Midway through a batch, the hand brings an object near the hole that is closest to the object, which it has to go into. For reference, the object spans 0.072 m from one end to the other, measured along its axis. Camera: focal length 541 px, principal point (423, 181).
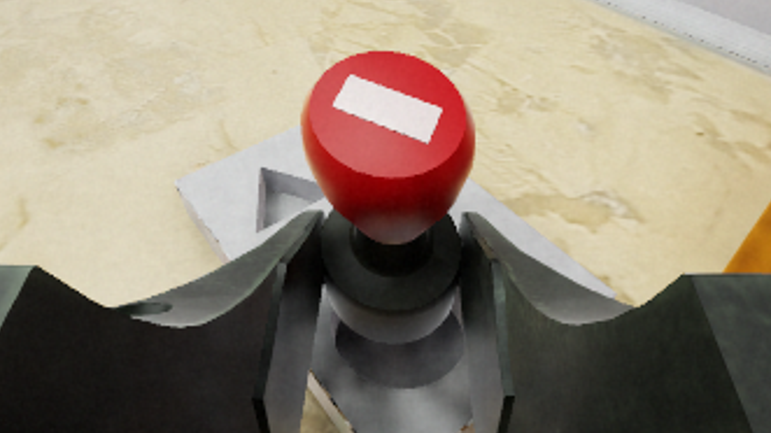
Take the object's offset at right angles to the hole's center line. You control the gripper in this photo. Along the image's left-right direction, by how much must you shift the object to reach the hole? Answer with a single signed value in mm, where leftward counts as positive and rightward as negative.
-2.0 mm

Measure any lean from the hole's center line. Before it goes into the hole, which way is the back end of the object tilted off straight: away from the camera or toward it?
The back end is tilted 11° toward the camera.

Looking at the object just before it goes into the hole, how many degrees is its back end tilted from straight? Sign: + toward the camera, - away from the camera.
+11°

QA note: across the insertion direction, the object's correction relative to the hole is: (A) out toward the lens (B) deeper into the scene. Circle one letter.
A

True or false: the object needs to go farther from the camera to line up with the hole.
False
